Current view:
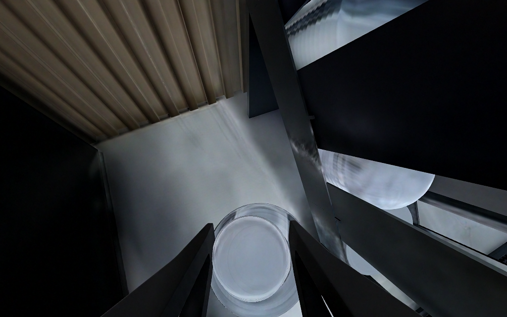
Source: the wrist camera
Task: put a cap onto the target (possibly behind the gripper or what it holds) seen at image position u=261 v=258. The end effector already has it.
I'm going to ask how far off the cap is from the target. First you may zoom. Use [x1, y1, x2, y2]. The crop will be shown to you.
[180, 167, 330, 317]
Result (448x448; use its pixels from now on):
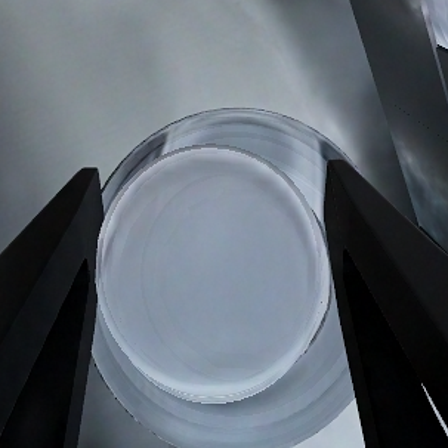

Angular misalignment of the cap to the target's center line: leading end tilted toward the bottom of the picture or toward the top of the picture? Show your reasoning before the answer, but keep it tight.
Leading end at (214, 271)
20 mm back along its center line: (216, 254)
If it were straight, that would be at (215, 276)
The difference has a component of 21.9 px toward the top of the picture
At about 6.58 px/mm, that's 21.9 / 6.58 = 3.3 mm
Its tail end leans asin(3.3 / 20) = 9° that way, so its leading end points toward the bottom of the picture
Final answer: Down

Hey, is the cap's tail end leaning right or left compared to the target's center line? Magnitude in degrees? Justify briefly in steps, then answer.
Leading end at (214, 271)
20 mm back along its center line: (216, 254)
If it were straight, that would be at (215, 276)
The difference has a component of 0.6 px right
At about 5.91 px/mm, that's 0.6 / 5.91 = 0.1 mm
Its tail end leans asin(0.1 / 20) = 0° that way
Final answer: 0°

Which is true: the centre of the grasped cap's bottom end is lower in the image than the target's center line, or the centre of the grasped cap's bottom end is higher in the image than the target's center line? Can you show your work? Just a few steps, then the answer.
Leading end at (214, 271), target at (241, 273)
Gap along the axis ≈ 3.7 mm
Pushed straight on, it lands at (214, 270)
Its miss has a component of 3.5 px toward the top of the picture
Scale that way ≈ 5.48 px/mm
Offset = 3.5 / 5.48 = 0.6 mm
Final answer: Higher

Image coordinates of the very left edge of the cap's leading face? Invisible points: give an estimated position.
(105, 271)

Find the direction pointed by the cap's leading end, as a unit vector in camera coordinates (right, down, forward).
[-0.02, 0.56, 0.83]

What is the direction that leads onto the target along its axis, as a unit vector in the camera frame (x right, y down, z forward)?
[-0.02, 0.41, 0.91]

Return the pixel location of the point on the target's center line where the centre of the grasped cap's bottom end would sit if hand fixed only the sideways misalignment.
(242, 274)
